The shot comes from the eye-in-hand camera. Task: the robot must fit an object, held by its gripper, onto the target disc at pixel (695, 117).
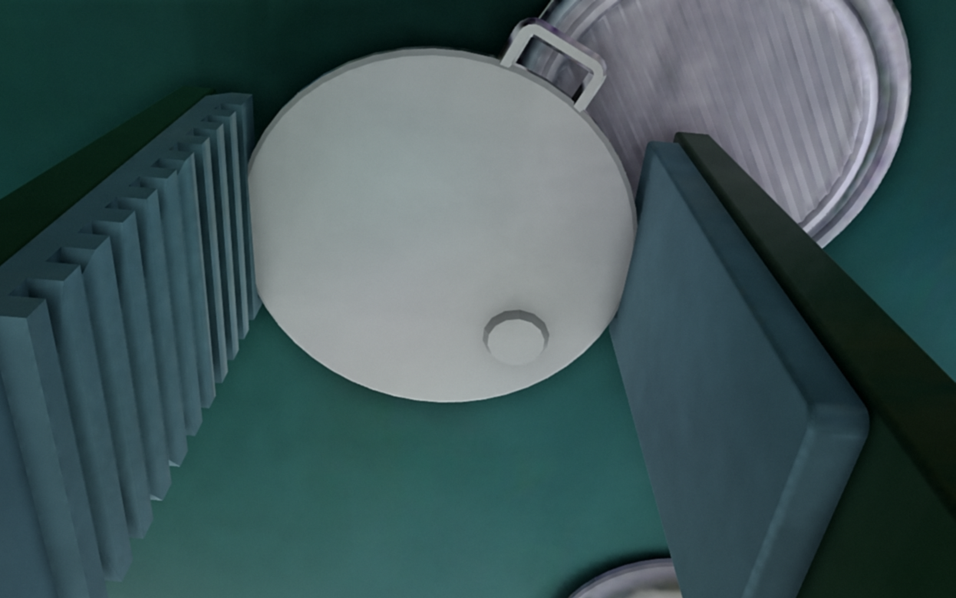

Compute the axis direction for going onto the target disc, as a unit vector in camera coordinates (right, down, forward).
[0.04, -0.56, 0.83]
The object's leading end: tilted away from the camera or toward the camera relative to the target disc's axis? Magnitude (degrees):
0°
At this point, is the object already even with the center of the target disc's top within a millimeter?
no
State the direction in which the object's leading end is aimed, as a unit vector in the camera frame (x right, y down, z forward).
[0.05, -0.55, 0.83]
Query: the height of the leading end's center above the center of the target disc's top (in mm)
5.7 mm
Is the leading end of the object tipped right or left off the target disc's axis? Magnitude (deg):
right, 1°
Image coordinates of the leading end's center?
(447, 228)
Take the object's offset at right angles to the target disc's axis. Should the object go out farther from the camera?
No
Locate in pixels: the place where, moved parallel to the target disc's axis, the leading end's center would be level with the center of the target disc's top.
(450, 204)
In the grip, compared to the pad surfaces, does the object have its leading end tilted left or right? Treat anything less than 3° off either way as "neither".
neither
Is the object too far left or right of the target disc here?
left
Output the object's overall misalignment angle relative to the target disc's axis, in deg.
1°
